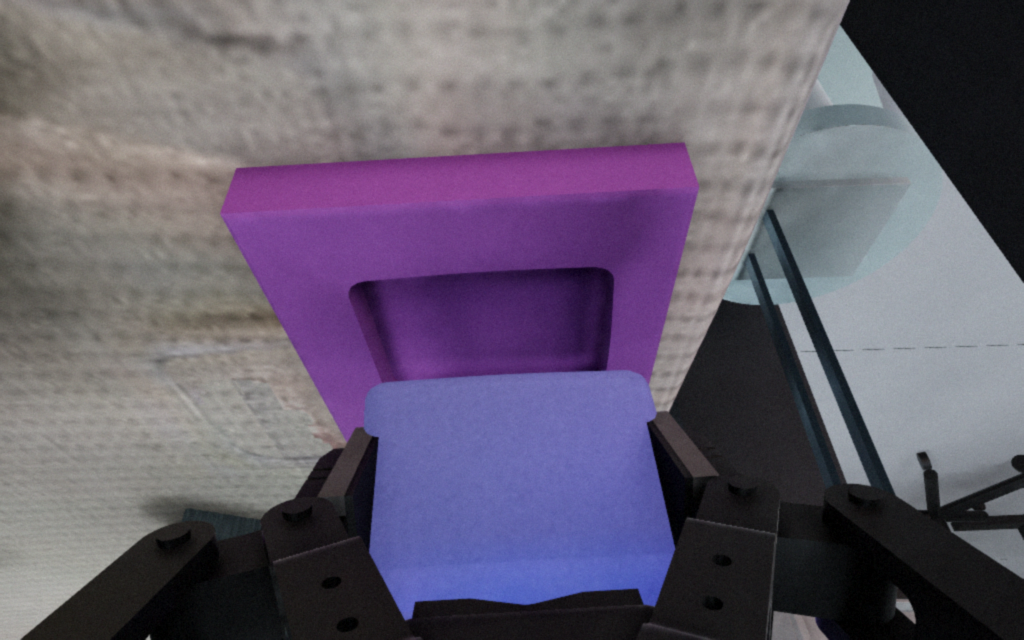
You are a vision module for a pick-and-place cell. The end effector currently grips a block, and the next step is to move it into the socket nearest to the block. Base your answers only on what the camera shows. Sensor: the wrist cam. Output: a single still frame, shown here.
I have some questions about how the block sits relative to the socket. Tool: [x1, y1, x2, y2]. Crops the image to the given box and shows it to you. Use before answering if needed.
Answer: [320, 150, 800, 630]
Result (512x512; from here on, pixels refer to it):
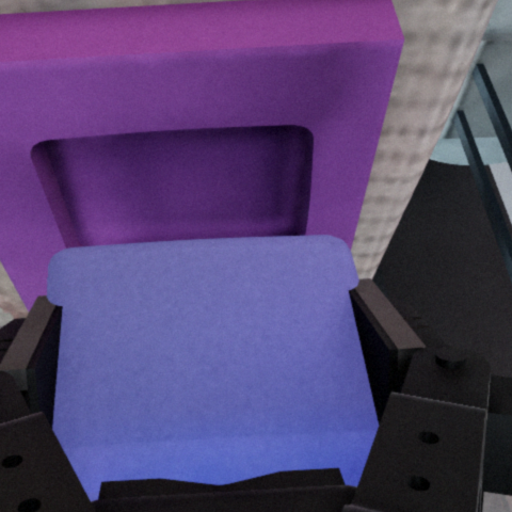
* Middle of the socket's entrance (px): (182, 214)
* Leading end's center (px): (202, 304)
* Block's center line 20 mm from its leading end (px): (206, 377)
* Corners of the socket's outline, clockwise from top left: (23, 138), (322, 121), (300, 270), (79, 282)
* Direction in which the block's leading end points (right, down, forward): [-0.05, -0.79, 0.61]
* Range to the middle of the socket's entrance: 19.1 cm
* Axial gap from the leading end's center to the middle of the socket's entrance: 26.0 mm
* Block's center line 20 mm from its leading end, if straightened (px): (205, 377)
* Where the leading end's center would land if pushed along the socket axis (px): (199, 224)
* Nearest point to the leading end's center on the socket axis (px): (184, 296)
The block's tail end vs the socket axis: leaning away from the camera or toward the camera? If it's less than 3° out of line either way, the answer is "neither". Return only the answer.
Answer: neither
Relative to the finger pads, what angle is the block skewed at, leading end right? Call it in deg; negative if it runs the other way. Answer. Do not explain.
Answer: 0
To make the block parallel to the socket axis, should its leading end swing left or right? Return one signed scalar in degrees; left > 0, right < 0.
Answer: -1
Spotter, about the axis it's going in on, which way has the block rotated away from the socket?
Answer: Clockwise
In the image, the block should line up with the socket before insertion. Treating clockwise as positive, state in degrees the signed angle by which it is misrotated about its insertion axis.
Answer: +2°
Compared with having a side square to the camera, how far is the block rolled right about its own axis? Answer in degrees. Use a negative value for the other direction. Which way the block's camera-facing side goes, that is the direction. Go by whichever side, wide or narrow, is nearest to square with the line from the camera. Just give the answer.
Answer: 1
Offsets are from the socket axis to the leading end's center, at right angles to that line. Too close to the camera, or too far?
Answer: Too far.
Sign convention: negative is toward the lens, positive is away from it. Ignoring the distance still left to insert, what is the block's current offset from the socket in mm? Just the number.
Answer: 5.4
